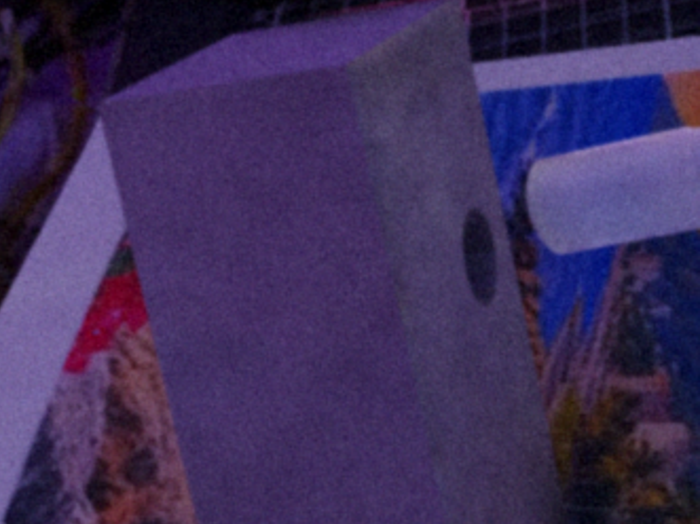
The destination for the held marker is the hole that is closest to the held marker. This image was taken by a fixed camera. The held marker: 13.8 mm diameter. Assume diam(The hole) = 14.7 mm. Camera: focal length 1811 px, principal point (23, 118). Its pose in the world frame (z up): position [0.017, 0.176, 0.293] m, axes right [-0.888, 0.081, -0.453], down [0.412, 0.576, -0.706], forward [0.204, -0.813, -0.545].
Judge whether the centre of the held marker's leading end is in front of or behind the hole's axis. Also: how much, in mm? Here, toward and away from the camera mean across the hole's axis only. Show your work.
Leading end at (542, 208), hole at (480, 256)
Gap along the axis ≈ 12.2 mm
Pushed straight in, it lands at (460, 217)
Its miss has a component of 14.6 px toward the viewer
Scale that way ≈ 2.22 px/mm
Offset = 14.6 / 2.22 = 6.6 mm
So: in front, 6.6 mm
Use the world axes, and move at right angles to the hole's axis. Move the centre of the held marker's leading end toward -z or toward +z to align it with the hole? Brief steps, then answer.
Move toward the bottom of the picture ≈ 6.1 mm, along [0.30, 0.65, -0.70]
Move away from the viewer ≈ 6.6 mm, along [-0.29, -0.63, -0.72]
z: 6.1 × -0.7 + 6.6 × -0.72 = -9.0 mm
So: -z
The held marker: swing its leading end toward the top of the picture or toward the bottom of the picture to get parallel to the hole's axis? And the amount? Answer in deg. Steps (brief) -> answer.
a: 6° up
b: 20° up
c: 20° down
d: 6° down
Leading end at (542, 208)
10 mm back along its center line: (609, 194)
If it were straight, that would be at (613, 201)
The difference has a component of 7.3 px toward the top of the picture
At about 7.14 px/mm, that's 7.3 / 7.14 = 1.0 mm
Its rear end leans asin(1.0 / 10) = 6° that way, so its leading end points toward the bottom of the picture
So: a
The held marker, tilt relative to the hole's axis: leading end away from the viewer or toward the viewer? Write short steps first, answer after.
Leading end at (542, 208)
10 mm back along its center line: (609, 194)
If it were straight, that would be at (613, 201)
The difference has a component of 1.9 px toward the viewer
At about 1.87 px/mm, that's 1.9 / 1.87 = 1.0 mm
Its rear end leans asin(1.0 / 10) = 6° that way, so its leading end points away from the viewer
So: away
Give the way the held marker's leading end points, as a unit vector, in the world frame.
[0.90, -0.42, -0.14]
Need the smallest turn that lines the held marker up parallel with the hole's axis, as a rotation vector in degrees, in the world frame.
[-3, -7, 0]
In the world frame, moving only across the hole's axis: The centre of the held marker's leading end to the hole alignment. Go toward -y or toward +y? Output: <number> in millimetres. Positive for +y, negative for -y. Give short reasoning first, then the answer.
Move toward the bottom of the picture ≈ 6.1 mm, along [0.30, 0.65, -0.70]
Move away from the viewer ≈ 6.6 mm, along [-0.29, -0.63, -0.72]
y: 6.1 × 0.65 + 6.6 × -0.63 = -0.2 mm
So: -0.2
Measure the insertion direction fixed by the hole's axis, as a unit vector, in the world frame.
[0.91, -0.42, 0.00]
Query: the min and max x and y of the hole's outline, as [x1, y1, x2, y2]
[463, 207, 496, 306]
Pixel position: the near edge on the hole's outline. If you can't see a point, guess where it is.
(463, 258)
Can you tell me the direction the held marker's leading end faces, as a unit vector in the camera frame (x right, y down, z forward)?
[-0.77, 0.23, 0.60]
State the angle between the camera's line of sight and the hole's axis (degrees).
72°
